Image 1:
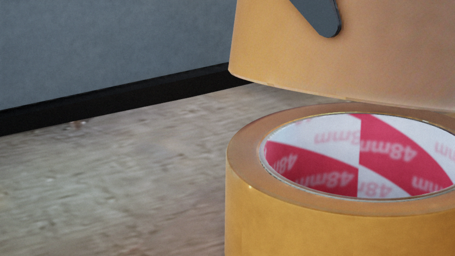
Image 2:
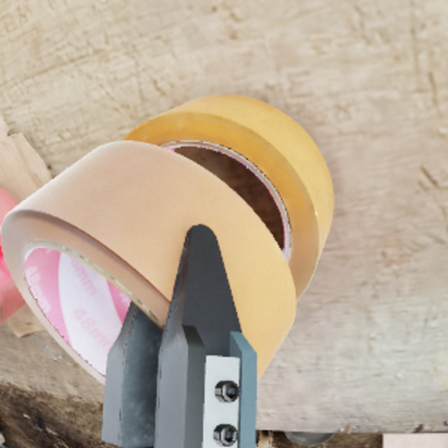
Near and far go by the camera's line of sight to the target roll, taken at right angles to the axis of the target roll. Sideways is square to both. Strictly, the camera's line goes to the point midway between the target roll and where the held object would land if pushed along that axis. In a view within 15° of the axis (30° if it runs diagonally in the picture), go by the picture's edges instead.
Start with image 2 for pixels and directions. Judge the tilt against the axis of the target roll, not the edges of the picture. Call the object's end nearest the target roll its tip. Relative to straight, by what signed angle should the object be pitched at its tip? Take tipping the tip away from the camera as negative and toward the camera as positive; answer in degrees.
-17°

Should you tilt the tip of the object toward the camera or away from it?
away
